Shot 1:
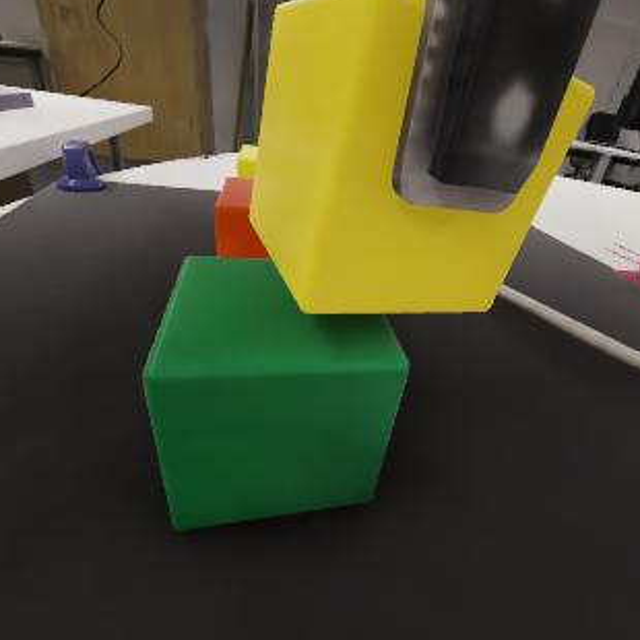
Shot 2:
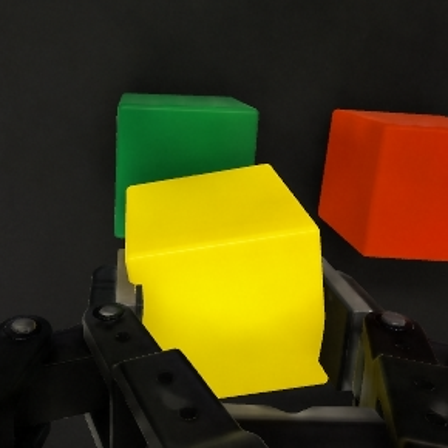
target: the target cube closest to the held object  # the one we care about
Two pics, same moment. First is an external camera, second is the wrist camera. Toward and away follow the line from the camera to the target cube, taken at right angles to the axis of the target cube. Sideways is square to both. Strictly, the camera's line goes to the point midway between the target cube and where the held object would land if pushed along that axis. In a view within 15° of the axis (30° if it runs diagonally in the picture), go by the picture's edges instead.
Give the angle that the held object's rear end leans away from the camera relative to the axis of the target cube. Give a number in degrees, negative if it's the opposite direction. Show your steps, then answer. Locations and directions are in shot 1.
If it were straight, the held object would be seen about 66° from end-on
It's seen about 69° from end-on
Its rear end leans 69 - 66 = 3° away from the camera, so its leading end points towards the camera
Answer: 3

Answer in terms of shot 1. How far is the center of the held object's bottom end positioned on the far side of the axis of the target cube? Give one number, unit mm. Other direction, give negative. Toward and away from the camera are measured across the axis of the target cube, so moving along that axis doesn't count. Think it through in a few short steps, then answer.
Shot 1: leading end at (361, 265), target cube at (282, 300)
Shot 2: leading end at (206, 237), target cube at (184, 176)
Let g be the gap along the axis, d the offset away from shot 1's camera, and s the offset to the right in shot 1
s ≈ 18.7 mm
In shot 1 it looks 10.3 mm out along the axis: 0.86 g + 0.5 d - 0.06 s = 10.3
In shot 2 it looks -0.9 mm across the axis (right is positive): 0.81 d - 0.58 s = -0.9
Solving: g = 6.1 mm, d = 12.3 mm
Answer: 12.3

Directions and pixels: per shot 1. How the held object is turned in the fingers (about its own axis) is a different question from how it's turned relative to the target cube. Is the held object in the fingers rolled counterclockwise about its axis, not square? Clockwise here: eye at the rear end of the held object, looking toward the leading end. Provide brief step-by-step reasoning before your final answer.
Across its leading end, its midline runs from (268, 259) to (434, 270)
Square in the fingers, that would run from (265, 250) to (442, 278)
So it's rolled about 12° counterclockwise
Answer: Yes

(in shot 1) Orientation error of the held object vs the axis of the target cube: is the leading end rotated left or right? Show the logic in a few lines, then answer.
Leading end at (361, 265)
30 mm back along its center line: (395, 145)
If it were straight, that would be at (382, 143)
The difference has a component of 14.4 px right
At about 4.42 px/mm, that's 14.4 / 4.42 = 3.3 mm
Its rear end leans asin(3.3 / 30) = 6° that way, so its leading end points left
Answer: Left

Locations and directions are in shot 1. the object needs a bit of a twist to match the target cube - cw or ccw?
cw

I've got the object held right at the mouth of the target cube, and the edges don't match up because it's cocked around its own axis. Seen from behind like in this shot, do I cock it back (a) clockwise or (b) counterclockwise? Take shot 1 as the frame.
a
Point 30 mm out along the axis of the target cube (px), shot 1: (288, 169)
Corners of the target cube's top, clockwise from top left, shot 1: (184, 252), (359, 261), (414, 364), (137, 374)
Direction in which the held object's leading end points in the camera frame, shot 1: [-0.26, 0.85, 0.47]
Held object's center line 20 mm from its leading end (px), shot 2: (215, 266)
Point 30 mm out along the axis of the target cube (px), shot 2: (194, 200)
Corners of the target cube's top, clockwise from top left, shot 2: (117, 104), (260, 109), (248, 244), (113, 239)
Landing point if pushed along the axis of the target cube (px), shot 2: (204, 231)
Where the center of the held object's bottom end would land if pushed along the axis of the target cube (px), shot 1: (358, 285)
